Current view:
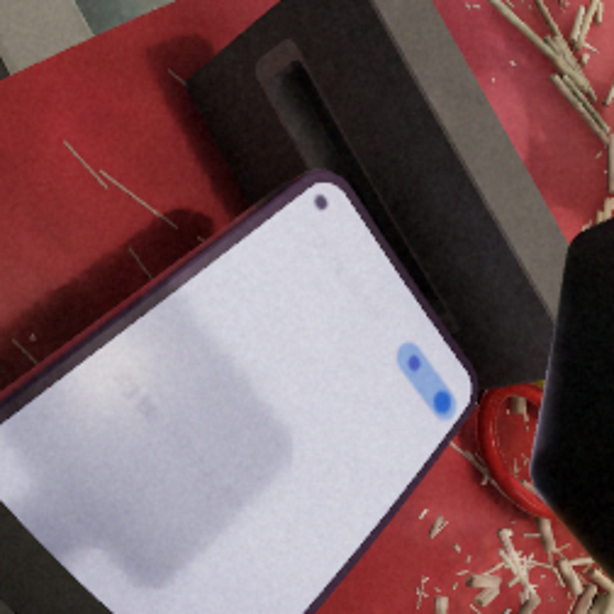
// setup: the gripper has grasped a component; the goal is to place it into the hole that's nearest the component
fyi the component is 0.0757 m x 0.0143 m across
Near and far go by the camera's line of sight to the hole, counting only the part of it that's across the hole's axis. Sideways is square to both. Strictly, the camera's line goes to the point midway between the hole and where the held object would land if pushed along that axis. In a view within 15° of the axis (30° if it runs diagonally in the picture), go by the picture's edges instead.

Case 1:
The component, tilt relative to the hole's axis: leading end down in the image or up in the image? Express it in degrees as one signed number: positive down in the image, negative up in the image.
-3.2

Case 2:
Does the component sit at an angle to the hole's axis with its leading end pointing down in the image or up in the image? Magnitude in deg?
Up, 3.2°

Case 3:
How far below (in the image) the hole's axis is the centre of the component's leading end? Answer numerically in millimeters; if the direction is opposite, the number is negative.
+24.6

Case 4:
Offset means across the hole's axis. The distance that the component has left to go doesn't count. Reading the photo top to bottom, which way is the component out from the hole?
Toward the bottom

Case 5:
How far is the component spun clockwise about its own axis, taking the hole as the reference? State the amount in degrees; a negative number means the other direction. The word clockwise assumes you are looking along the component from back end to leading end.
+1.0

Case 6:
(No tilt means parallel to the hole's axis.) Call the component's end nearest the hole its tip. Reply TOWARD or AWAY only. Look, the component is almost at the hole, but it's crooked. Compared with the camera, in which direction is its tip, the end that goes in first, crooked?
TOWARD

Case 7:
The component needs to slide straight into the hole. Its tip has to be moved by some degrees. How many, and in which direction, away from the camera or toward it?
5.7 degrees, away from the camera.

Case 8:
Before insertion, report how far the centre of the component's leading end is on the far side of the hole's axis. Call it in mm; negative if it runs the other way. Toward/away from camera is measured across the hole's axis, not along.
-0.9

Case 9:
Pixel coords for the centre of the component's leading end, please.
(398, 283)

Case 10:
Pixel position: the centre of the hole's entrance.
(352, 198)

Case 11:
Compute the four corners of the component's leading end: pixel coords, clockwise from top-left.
(313, 182), (343, 169), (482, 375), (447, 378)

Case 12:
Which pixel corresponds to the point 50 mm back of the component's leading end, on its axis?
(269, 414)

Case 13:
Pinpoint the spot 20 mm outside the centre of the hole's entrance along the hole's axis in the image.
(304, 233)

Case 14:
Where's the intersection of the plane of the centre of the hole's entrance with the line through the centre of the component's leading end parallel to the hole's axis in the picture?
(414, 268)

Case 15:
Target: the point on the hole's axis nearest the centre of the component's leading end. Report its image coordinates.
(335, 211)
